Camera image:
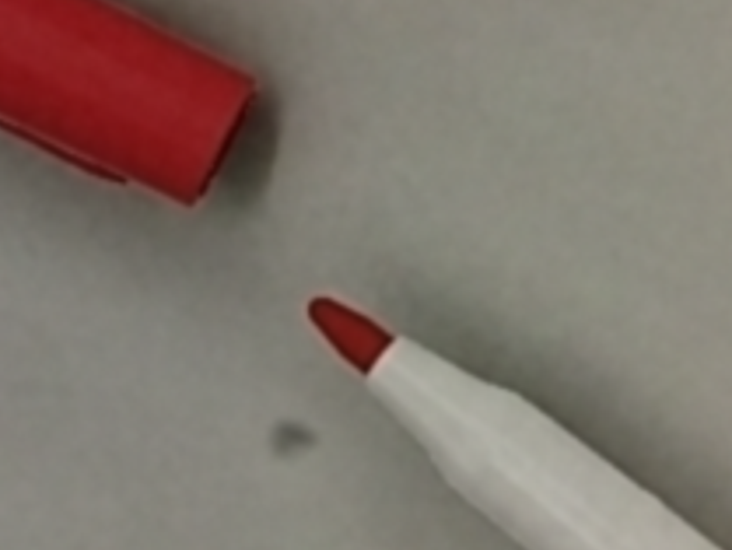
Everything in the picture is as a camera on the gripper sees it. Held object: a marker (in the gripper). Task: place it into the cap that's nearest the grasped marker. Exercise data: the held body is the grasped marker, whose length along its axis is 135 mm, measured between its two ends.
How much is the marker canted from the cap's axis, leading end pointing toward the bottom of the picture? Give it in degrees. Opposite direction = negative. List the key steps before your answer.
Leading end at (310, 301)
20 mm back along its center line: (530, 476)
If it were straight, that would be at (558, 425)
The difference has a component of 56.7 px toward the bottom of the picture
At about 14.1 px/mm, that's 56.7 / 14.1 = 4.0 mm
Its back end leans asin(4.0 / 20) = 12° that way, so its leading end points toward the top of the picture
Final answer: -12
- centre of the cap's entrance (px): (226, 144)
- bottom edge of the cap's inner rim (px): (197, 202)
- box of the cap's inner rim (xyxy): [197, 88, 254, 201]
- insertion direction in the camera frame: [-0.89, -0.45, -0.03]
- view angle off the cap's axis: 87 degrees
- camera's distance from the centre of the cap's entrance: 15.6 cm
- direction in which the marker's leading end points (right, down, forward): [-0.78, -0.61, 0.14]
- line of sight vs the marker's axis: 83 degrees
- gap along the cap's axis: 10.7 mm
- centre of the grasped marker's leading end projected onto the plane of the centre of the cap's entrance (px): (177, 235)
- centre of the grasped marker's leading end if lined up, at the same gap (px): (355, 209)
